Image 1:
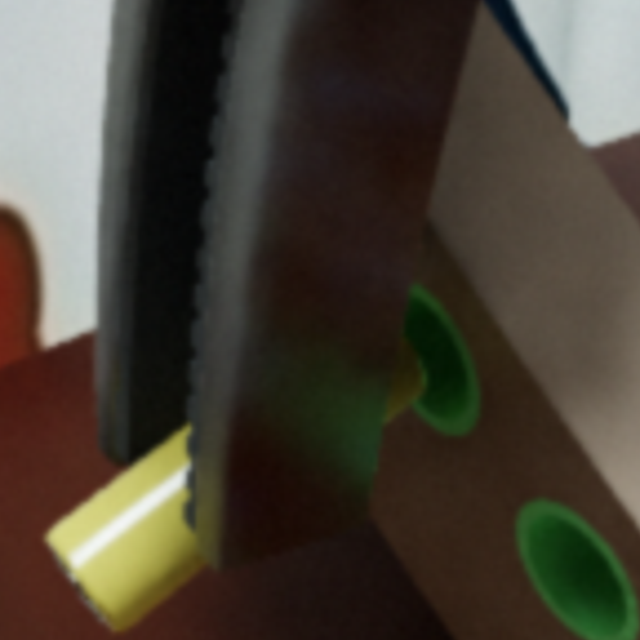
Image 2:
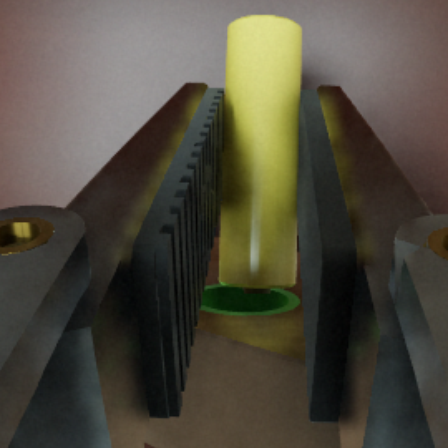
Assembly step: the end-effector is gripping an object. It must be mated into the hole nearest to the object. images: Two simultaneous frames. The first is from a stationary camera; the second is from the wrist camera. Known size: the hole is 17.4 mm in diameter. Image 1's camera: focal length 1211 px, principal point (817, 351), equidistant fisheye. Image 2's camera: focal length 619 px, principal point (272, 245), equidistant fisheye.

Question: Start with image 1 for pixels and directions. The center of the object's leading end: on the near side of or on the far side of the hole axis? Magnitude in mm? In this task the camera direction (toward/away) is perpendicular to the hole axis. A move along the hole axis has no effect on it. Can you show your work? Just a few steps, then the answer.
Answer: Image 1: leading end at (400, 341), hole at (425, 358)
Image 2: leading end at (257, 293), hole at (242, 298)
Let g be the gap along the axis, d the offset away from image 1's camera, and s the offset downward in image 1
s ≈ -3.3 mm
In image 1 it looks 1.9 mm out along the axis: 0.88 g + 0.47 d + 0.01 s = 1.9
In image 2 it looks 2.7 mm across the axis (right is positive): 0.79 d - 0.61 s = 2.7
Solving: g = 1.7 mm, d = 0.9 mm
Answer: 0.9 mm to the far side
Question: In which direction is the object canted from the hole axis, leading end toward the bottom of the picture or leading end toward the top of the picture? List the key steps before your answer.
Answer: Leading end at (400, 341)
50 mm back along its center line: (79, 587)
If it were straight, that would be at (47, 527)
The difference has a component of 69.0 px toward the bottom of the picture
At about 9.21 px/mm, that's 69.0 / 9.21 = 7.5 mm
Its tail end leans asin(7.5 / 50) = 9° that way, so its leading end points toward the top of the picture
Answer: up
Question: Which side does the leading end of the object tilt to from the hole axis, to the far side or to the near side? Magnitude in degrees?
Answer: 6° to the near side
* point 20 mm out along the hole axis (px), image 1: (294, 427)
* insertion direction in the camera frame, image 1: [0.60, -0.40, 0.70]
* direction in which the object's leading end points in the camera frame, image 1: [0.59, -0.55, 0.59]
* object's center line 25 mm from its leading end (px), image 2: (260, 155)
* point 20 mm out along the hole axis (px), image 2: (245, 190)
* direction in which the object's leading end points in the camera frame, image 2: [-0.03, 1.00, 0.01]
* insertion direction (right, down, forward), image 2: [-0.04, 0.98, 0.19]
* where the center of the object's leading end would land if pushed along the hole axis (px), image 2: (256, 301)
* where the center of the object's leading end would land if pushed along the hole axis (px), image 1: (410, 335)
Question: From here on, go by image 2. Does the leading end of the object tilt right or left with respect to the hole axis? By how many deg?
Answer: 1° right
